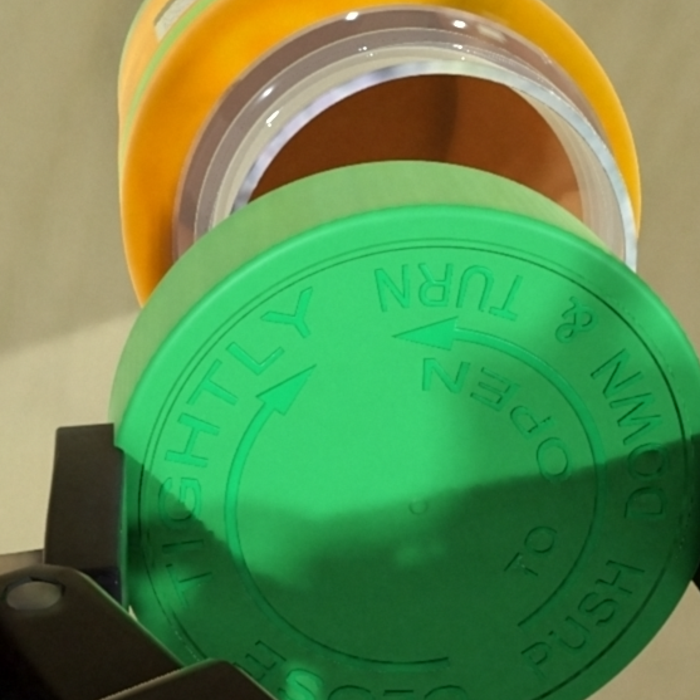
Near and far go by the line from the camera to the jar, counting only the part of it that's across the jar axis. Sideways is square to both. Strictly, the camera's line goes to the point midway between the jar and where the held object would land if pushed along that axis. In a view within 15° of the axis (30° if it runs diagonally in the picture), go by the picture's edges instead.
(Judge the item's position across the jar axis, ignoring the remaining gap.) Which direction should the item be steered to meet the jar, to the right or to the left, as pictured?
It should be steered to the right.

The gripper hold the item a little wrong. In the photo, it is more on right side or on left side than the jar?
Left side

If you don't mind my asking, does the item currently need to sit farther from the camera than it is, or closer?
closer

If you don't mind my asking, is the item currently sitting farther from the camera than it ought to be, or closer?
farther

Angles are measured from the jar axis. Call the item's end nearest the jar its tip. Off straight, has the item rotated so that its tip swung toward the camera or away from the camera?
Toward the camera
